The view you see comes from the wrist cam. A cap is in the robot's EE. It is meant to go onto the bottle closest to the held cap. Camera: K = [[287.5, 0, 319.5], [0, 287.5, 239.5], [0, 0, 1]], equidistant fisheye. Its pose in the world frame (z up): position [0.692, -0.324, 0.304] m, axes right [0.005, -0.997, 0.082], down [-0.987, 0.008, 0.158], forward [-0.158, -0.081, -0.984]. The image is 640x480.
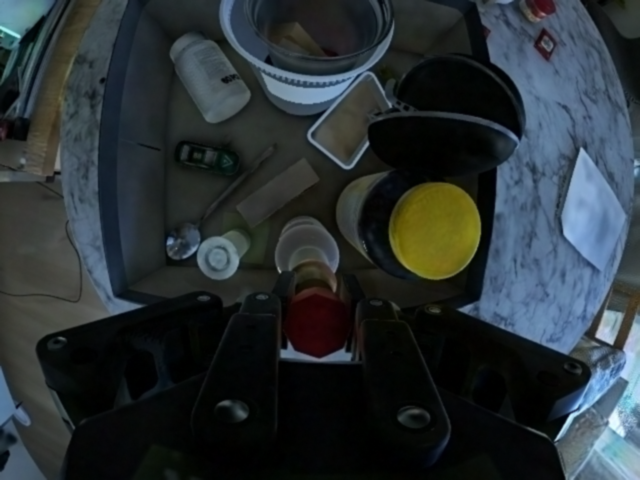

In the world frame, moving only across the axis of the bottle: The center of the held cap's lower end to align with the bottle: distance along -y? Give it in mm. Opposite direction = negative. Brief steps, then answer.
Move right ≈ 0.2 mm, along [0.16, -0.99, 0.00]
Move to the far side ≈ -0.4 mm, along [-0.99, -0.16, 0.00]
y: 0.2 × -0.99 + -0.4 × -0.16 = -0.1 mm
Final answer: +0.1
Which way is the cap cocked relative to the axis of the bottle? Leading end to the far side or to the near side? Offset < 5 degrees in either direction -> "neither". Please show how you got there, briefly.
If it were straight, the cap would be seen about 25° from end-on
It's seen about 16° from end-on
Its rear end leans 25 - 16 = 9° to the near side, so its leading end points to the far side
Final answer: Far side
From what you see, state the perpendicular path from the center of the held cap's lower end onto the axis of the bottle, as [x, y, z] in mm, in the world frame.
[0.5, -0.1, 0.0]
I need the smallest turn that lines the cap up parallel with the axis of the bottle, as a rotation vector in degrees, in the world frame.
[3, -9, 0]
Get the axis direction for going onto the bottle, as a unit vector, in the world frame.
[0.00, 0.00, -1.00]
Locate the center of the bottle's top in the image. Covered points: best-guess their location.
(314, 297)
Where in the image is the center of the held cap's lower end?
(317, 316)
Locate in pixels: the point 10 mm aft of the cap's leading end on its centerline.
(317, 323)
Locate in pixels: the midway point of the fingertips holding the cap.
(317, 291)
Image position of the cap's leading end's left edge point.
(287, 320)
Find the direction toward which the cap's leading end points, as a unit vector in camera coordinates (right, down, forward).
[-0.02, -0.01, 1.00]
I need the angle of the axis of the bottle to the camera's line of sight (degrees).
21 degrees
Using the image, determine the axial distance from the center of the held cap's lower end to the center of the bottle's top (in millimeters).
20.7 mm
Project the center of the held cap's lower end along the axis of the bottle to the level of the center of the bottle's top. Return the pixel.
(314, 297)
